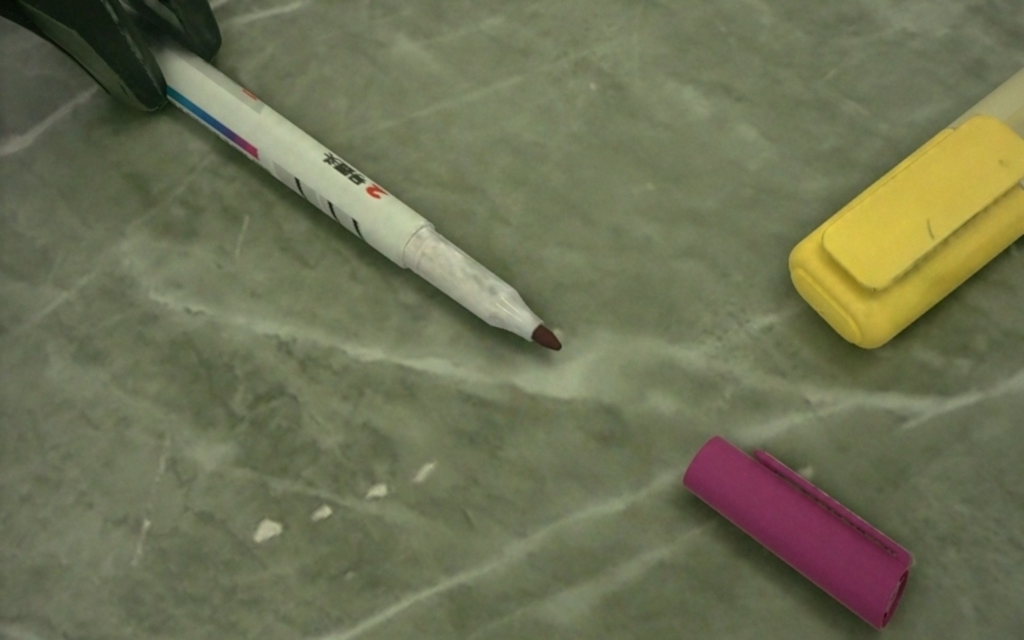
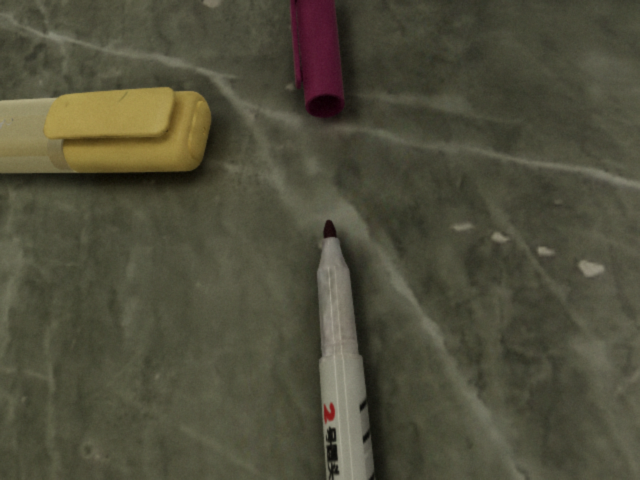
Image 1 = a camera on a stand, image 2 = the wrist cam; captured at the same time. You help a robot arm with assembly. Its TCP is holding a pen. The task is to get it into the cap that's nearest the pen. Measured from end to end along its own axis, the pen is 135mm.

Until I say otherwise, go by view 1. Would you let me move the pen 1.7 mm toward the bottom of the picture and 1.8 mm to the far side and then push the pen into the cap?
No. That move goes the wrong way. Shift the pen 1.7 mm toward the bottom of the picture and 1.8 mm to the near side. Then slide it straight in.
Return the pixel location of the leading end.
(560, 348)
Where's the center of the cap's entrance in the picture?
(701, 460)
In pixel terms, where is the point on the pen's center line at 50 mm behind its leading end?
(359, 204)
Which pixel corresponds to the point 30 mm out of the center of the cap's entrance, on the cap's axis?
(568, 365)
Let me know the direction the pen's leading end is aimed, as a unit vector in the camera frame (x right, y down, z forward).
[0.76, 0.54, -0.37]
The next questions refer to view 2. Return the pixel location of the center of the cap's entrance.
(325, 106)
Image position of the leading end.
(328, 220)
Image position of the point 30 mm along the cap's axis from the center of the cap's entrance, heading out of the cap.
(334, 203)
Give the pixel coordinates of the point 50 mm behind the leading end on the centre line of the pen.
(346, 426)
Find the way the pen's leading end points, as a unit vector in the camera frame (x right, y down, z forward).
[-0.07, -0.91, 0.40]
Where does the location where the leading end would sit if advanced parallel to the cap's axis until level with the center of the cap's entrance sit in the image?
(318, 110)
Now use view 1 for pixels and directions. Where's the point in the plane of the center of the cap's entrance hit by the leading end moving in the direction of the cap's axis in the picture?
(708, 454)
